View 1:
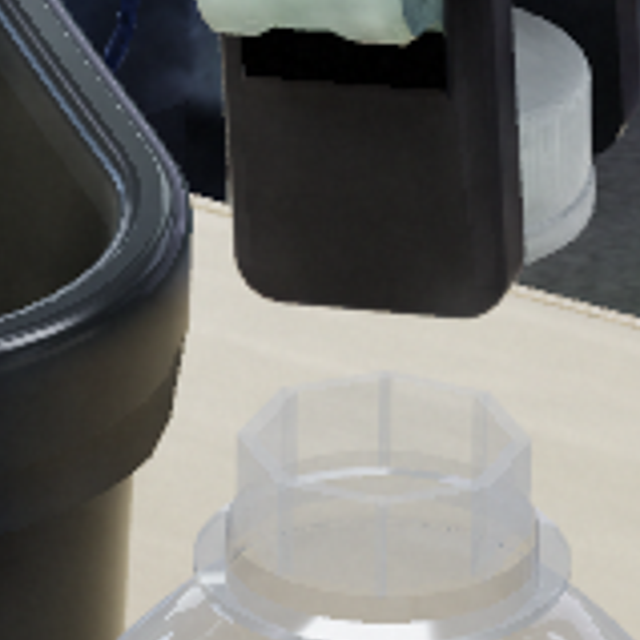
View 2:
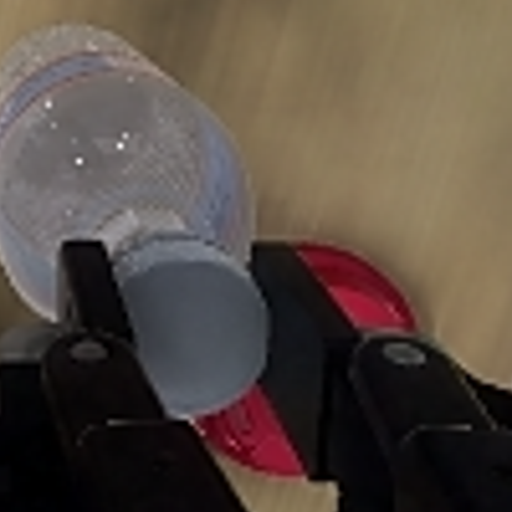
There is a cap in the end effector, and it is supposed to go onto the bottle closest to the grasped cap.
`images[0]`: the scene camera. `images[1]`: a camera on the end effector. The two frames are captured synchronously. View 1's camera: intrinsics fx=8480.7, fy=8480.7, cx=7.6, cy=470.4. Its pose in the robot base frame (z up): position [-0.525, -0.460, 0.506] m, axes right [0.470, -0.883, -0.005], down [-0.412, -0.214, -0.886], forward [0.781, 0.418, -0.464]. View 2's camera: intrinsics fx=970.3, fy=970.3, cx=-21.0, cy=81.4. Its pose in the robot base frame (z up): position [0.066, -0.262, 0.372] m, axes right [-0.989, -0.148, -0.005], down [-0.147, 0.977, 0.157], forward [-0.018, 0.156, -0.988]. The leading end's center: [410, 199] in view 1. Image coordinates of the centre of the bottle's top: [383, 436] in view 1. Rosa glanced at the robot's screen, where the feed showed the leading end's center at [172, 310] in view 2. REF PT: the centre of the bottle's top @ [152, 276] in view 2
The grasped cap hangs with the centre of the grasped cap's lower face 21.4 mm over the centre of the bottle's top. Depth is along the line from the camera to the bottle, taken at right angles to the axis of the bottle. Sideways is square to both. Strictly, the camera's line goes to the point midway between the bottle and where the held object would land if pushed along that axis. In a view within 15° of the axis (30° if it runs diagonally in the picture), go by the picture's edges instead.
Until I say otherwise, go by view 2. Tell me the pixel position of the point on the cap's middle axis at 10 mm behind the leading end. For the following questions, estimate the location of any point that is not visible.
[184, 334]
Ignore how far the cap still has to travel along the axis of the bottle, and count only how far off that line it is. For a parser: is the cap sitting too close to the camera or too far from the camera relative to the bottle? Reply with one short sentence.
It is too close to the camera.
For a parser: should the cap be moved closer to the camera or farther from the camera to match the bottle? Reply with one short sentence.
It should be moved farther from the camera.
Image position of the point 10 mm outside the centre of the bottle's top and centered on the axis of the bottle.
[161, 295]
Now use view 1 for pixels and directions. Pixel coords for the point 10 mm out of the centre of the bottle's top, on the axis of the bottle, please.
[385, 325]
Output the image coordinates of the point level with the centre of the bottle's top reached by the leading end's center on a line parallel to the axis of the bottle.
[406, 438]
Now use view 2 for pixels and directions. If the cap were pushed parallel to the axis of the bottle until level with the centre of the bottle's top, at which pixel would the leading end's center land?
[151, 267]
